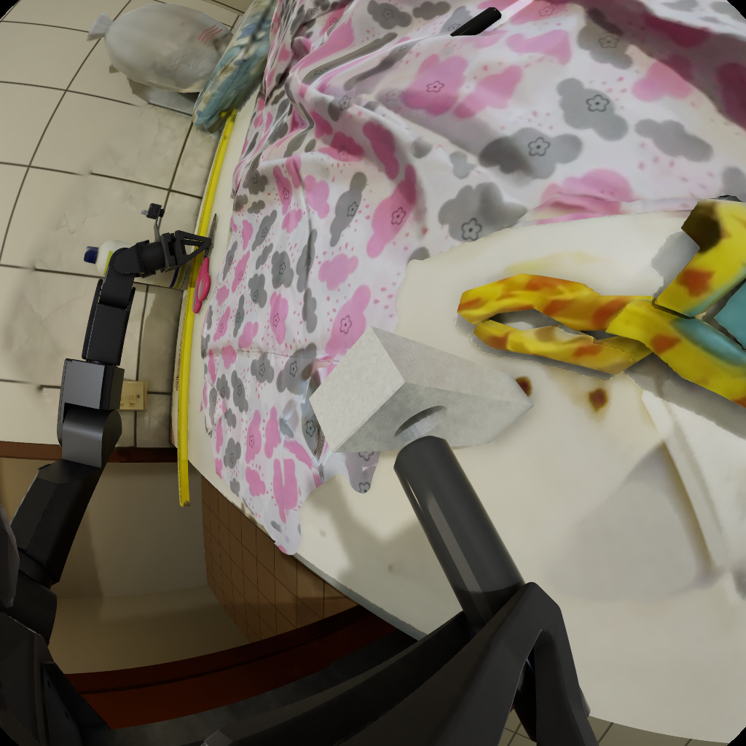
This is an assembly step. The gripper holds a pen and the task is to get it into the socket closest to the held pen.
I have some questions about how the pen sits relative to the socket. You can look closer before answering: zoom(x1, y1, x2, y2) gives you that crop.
zoom(250, 280, 590, 620)
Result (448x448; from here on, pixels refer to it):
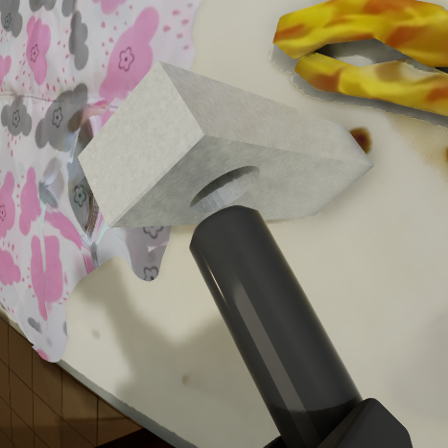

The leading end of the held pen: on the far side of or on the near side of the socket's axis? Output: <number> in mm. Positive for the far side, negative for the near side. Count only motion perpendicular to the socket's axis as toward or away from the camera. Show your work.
Leading end at (219, 221), socket at (225, 190)
Gap along the axis ≈ 7.6 mm
Pushed straight in, it lands at (205, 196)
Its miss has a component of 5.0 px to the near side
Scale that way ≈ 1.4 px/mm
Offset = 5.0 / 1.4 = 3.6 mm
Answer: -3.6

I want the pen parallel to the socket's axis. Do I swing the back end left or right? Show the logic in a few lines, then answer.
Leading end at (219, 221)
50 mm back along its center line: (317, 407)
If it were straight, that would be at (323, 402)
The difference has a component of 7.2 px left
At about 4.63 px/mm, that's 7.2 / 4.63 = 1.6 mm
Its back end leans asin(1.6 / 50) = 2° that way, so its leading end points right
Answer: right

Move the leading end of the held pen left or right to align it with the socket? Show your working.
Leading end at (219, 221), socket at (225, 190)
Gap along the axis ≈ 7.6 mm
Pushed straight in, it lands at (205, 196)
Its miss has a component of 20.1 px left
Scale that way ≈ 3.95 px/mm
Offset = 20.1 / 3.95 = 5.1 mm
Answer: right

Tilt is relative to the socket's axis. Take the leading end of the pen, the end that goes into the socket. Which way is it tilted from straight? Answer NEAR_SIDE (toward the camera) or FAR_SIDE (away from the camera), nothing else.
FAR_SIDE

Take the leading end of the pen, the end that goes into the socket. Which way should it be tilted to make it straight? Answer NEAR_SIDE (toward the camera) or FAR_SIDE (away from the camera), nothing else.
NEAR_SIDE

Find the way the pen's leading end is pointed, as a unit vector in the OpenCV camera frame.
[-0.38, -0.73, 0.56]

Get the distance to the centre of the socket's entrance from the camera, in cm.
12.1 cm

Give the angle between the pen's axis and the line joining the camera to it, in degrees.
70

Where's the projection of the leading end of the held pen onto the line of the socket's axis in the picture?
(239, 215)

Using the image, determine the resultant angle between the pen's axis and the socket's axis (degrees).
3
